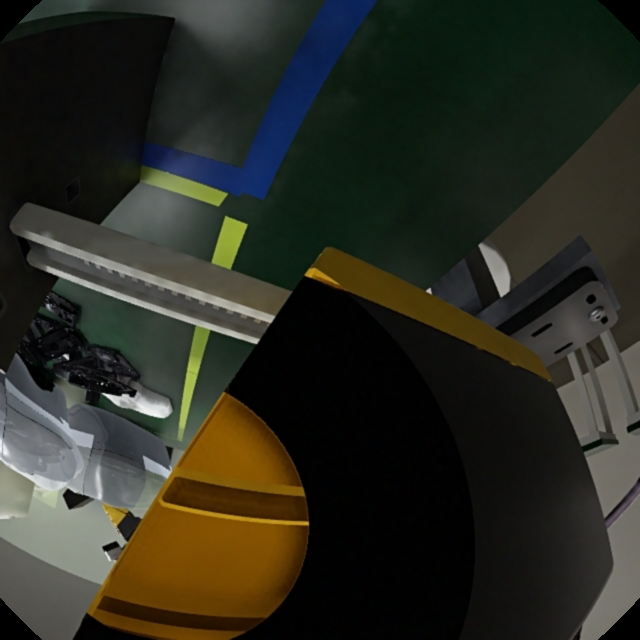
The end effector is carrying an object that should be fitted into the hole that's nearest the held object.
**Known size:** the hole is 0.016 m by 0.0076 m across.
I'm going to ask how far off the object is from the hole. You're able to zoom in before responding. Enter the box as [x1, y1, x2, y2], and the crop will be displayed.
[0, 100, 320, 420]
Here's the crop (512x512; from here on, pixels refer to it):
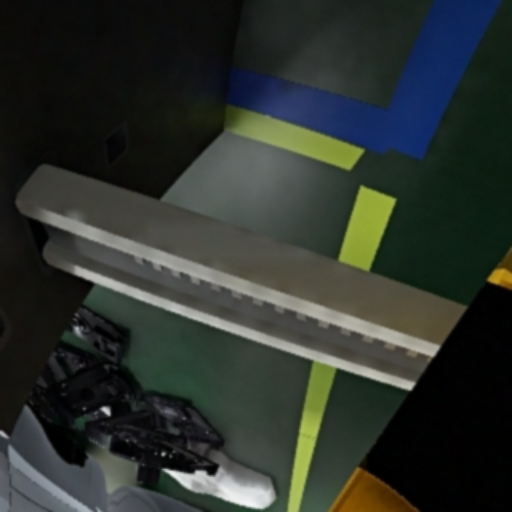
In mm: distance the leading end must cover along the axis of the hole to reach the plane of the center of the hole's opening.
2.8 mm
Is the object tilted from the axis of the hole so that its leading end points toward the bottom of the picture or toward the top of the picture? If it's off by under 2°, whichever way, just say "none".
none
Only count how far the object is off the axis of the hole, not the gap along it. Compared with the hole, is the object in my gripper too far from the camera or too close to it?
It's too close to the camera.
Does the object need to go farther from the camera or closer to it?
Farther from the camera, by 5.0 mm.
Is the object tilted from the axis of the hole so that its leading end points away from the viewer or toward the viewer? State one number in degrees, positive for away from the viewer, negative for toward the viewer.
-1
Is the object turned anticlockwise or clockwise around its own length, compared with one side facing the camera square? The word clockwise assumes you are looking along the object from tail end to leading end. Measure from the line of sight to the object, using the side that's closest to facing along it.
clockwise
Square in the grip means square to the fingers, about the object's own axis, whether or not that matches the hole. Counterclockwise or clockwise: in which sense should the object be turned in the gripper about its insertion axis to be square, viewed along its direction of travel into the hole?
Clockwise
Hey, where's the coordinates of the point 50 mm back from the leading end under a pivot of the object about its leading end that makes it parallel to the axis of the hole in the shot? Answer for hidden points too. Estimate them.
(357, 332)
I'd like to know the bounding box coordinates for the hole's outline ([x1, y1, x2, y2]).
[18, 157, 71, 270]
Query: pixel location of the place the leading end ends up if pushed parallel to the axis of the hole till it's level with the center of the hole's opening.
(28, 210)
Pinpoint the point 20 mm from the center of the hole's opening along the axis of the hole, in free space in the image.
(143, 253)
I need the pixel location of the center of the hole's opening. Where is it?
(47, 216)
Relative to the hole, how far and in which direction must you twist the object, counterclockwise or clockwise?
Twist it 8° clockwise.
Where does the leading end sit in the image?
(40, 214)
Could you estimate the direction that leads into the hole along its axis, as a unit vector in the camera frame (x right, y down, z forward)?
[-0.89, -0.32, -0.33]
